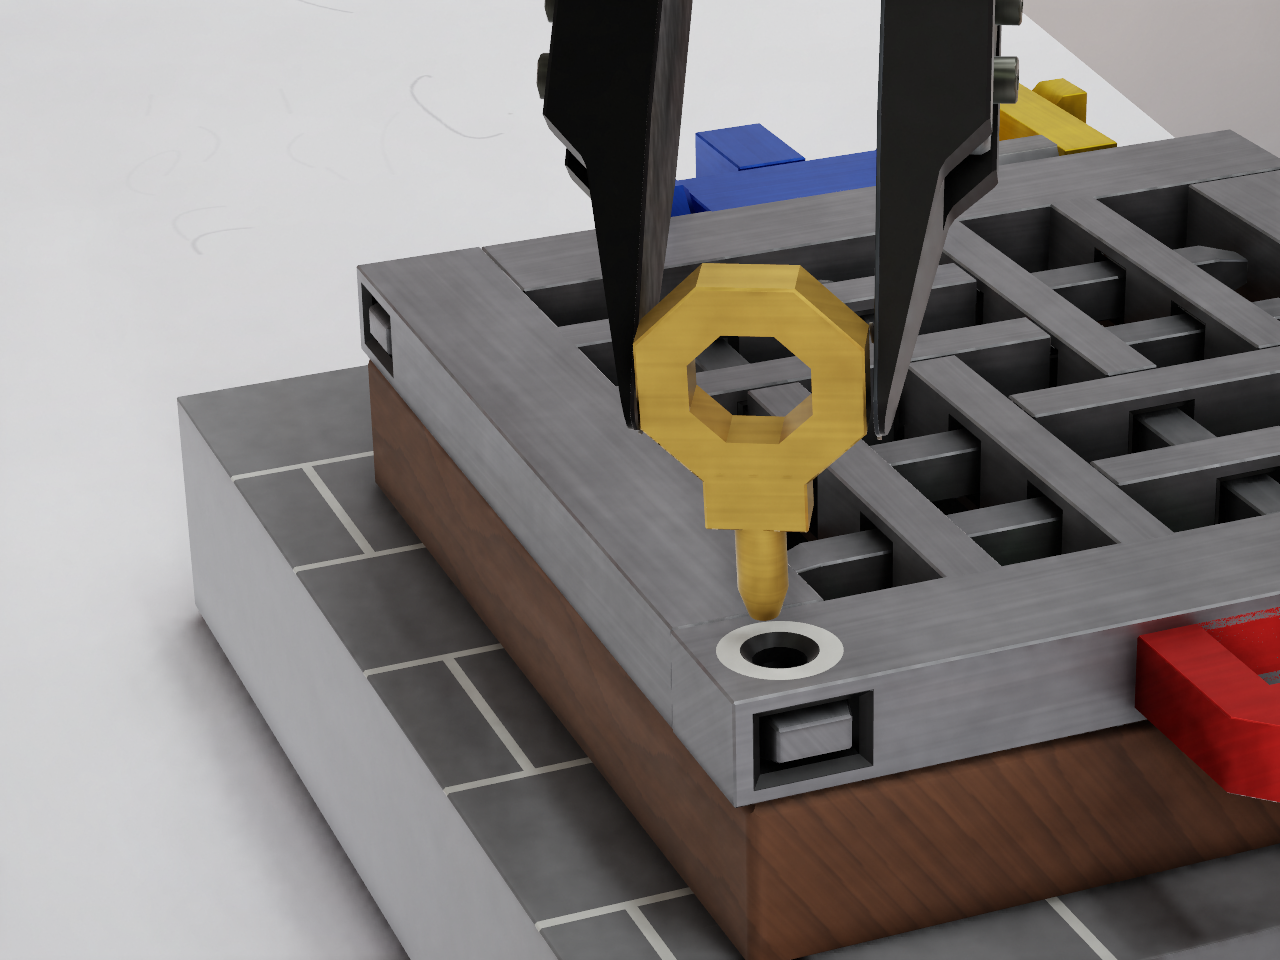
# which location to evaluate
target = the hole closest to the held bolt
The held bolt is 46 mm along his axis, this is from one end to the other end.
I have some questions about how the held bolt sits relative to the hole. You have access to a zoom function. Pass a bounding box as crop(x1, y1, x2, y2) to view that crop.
crop(580, 350, 1000, 770)
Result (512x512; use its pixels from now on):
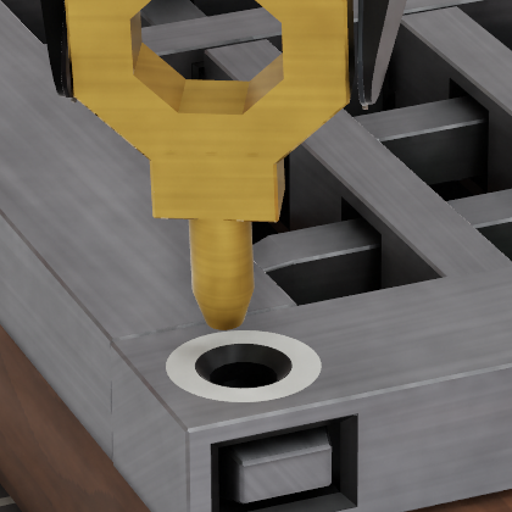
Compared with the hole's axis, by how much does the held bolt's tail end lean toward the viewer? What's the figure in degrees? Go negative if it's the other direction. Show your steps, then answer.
If it were straight, the held bolt would be seen about 63° from end-on
It's seen about 55° from end-on
Its tail end leans 63 - 55 = 8° toward the viewer, so its leading end points away from the viewer
So: 8
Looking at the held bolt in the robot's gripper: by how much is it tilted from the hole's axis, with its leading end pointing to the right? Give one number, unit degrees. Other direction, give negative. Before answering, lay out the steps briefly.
Leading end at (224, 321)
30 mm back along its center line: (212, 55)
If it were straight, that would be at (222, 36)
The difference has a component of 10.2 px to the left
At about 10.72 px/mm, that's 10.2 / 10.72 = 1.0 mm
Its tail end leans asin(1.0 / 30) = 2° that way, so its leading end points to the right
So: 2
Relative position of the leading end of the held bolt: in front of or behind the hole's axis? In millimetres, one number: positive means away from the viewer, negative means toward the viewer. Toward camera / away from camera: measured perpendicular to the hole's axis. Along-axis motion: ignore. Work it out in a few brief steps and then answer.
Leading end at (224, 321), hole at (243, 365)
Gap along the axis ≈ 3.3 mm
Pushed straight in, it lands at (225, 351)
Its miss has a component of 14.2 px away from the viewer
Scale that way ≈ 4.79 px/mm
Offset = 14.2 / 4.79 = 3.0 mm
So: 3.0
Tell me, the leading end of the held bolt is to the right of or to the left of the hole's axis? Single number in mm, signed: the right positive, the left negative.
-1.8
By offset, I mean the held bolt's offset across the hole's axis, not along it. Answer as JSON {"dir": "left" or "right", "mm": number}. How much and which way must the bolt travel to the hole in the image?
{"dir": "right", "mm": 1.8}
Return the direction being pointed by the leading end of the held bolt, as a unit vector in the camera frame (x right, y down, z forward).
[0.06, 0.84, 0.53]
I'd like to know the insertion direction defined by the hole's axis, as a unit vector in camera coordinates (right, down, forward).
[0.02, 0.91, 0.42]
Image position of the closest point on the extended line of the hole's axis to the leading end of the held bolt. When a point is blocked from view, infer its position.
(243, 335)
